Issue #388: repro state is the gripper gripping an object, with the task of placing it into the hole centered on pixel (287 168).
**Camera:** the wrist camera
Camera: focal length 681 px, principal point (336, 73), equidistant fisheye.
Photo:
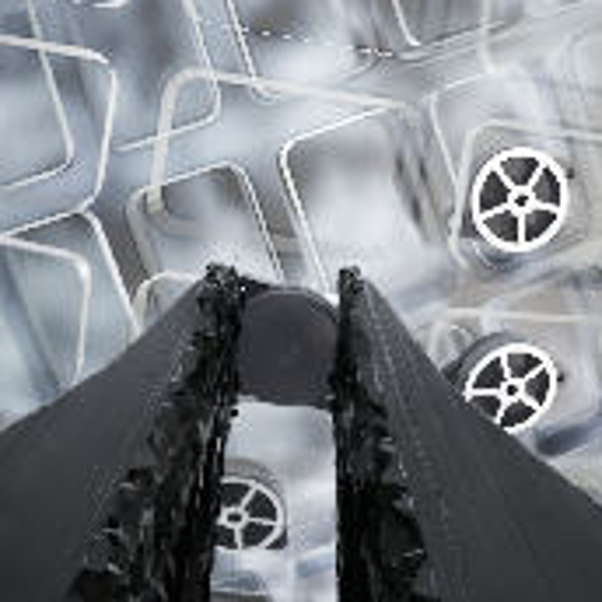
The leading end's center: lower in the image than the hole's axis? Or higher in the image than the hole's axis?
Lower
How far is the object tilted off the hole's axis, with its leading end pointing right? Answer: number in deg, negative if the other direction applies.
+4
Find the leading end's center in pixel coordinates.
(286, 341)
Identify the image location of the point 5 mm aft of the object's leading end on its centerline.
(286, 351)
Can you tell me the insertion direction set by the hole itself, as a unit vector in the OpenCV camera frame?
[-0.12, 0.06, 0.99]
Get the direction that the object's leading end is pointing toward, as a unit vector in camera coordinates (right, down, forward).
[-0.05, 0.09, 0.99]
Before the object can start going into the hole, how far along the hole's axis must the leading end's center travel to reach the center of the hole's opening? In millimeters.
Hard to tell when looking along the axis: about 0 to 11 mm. A look from the side would help.
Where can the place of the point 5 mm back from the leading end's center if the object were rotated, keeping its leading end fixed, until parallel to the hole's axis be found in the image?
(288, 352)
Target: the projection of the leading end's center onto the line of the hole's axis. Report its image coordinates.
(287, 169)
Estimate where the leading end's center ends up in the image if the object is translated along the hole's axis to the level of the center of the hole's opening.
(286, 338)
